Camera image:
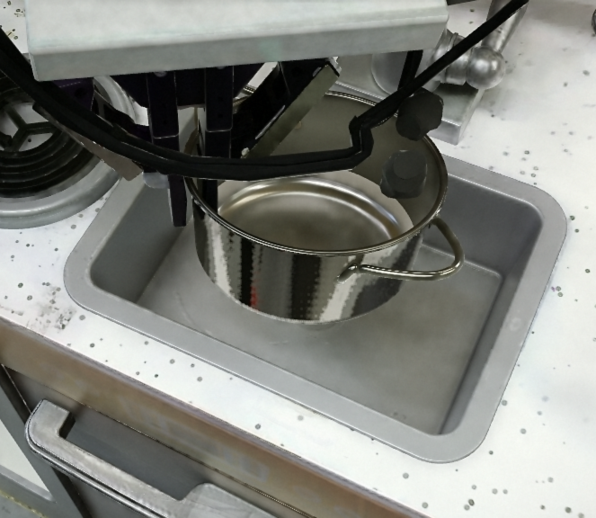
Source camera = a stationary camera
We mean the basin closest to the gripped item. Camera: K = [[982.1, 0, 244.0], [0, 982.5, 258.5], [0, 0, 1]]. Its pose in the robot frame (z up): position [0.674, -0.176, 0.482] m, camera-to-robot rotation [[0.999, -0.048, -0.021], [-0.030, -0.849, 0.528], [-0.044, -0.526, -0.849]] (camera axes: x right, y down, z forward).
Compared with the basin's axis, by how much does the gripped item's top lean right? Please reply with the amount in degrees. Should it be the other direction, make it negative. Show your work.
Leading end at [303, 252]
50 mm back along its center line: [313, 181]
If it were straight, that would be at [304, 199]
The difference has a component of 8.4 px right
At about 2.0 px/mm, that's 8.4 / 2.0 = 4.2 mm
Its top leans asin(4.2 / 50) = 5° that way, so its leading end points left
Answer: 5
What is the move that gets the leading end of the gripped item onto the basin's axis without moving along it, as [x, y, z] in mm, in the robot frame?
[9.4, 24.0, 0.0]
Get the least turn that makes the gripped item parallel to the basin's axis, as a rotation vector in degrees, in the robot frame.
[14, -6, 0]
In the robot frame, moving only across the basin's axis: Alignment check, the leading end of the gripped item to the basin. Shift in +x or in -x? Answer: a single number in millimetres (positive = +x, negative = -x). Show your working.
Move right ≈ 7.3 mm, along [1.00, -0.09, 0.00]
Move away from the camera ≈ 24.8 mm, along [0.09, 1.00, 0.00]
x: 7.3 × 1.0 + 24.8 × 0.09 = 9.5 mm
Answer: 9.5
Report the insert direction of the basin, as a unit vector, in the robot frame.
[0.00, 0.00, -1.00]
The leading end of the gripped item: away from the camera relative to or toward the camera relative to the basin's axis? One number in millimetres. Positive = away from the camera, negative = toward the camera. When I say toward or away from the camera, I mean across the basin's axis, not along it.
-24.8
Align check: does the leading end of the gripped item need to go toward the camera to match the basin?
No
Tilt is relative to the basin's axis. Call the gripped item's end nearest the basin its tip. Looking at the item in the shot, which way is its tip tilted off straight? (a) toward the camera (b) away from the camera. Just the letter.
a
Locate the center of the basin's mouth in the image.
[316, 244]
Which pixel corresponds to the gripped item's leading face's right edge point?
[399, 260]
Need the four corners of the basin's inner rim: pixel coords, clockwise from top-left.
[209, 86], [551, 210], [452, 444], [77, 279]
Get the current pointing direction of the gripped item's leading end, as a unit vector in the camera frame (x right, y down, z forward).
[-0.06, 0.72, 0.70]
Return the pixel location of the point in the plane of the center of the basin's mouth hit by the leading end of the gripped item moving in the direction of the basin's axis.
[303, 281]
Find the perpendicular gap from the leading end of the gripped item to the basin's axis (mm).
25.8 mm
